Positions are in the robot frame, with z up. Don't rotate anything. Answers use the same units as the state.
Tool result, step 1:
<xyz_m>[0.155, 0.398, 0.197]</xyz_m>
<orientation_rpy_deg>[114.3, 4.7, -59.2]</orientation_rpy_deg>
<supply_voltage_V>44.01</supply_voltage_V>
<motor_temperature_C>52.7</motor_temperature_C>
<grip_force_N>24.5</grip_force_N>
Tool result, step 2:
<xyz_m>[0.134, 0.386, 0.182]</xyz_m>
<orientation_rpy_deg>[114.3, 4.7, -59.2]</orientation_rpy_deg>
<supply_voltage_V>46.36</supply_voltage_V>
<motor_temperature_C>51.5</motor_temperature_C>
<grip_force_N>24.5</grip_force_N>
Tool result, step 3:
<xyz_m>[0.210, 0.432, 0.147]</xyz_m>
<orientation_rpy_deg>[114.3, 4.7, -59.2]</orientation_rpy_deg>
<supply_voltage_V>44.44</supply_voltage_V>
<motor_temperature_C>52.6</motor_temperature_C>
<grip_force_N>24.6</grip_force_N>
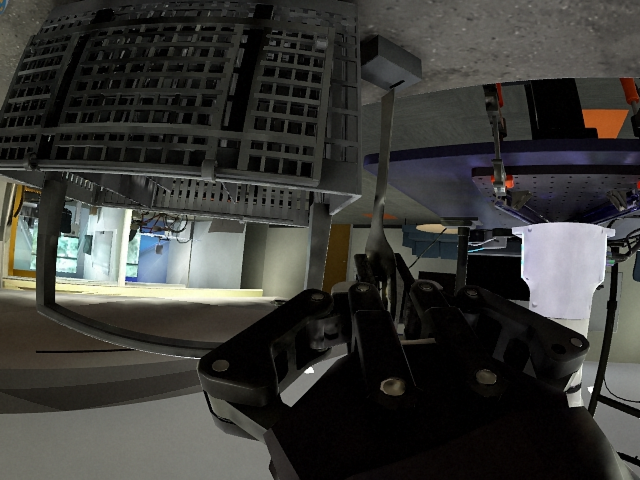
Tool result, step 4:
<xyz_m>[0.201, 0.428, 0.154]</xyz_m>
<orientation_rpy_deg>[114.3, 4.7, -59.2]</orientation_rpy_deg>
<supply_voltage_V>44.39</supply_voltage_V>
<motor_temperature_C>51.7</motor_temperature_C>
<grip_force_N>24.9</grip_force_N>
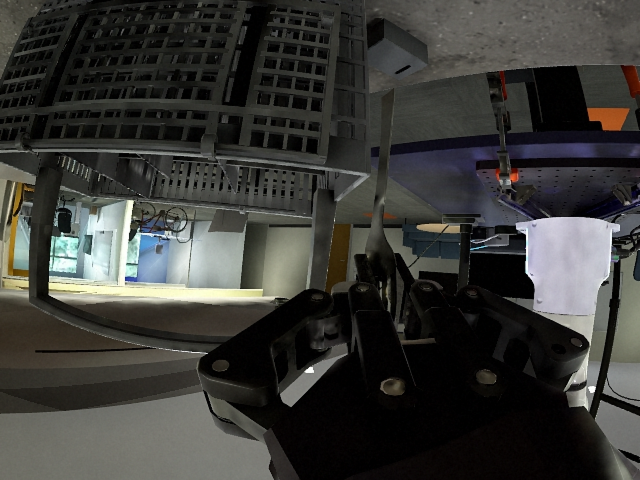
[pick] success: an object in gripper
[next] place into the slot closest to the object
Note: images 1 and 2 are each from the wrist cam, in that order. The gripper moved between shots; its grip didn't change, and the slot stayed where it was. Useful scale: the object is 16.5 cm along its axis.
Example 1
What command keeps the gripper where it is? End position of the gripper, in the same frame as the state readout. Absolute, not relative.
[0.201, 0.428, 0.154]

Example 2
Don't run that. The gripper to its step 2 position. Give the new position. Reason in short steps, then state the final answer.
Now at [0.201, 0.428, 0.154]
Move by [-0.067, -0.042, 0.028]
x: 0.201 - 0.067 = 0.134
y: 0.428 - 0.042 = 0.386
z: 0.154 + 0.028 = 0.182
Answer: [0.134, 0.386, 0.182]
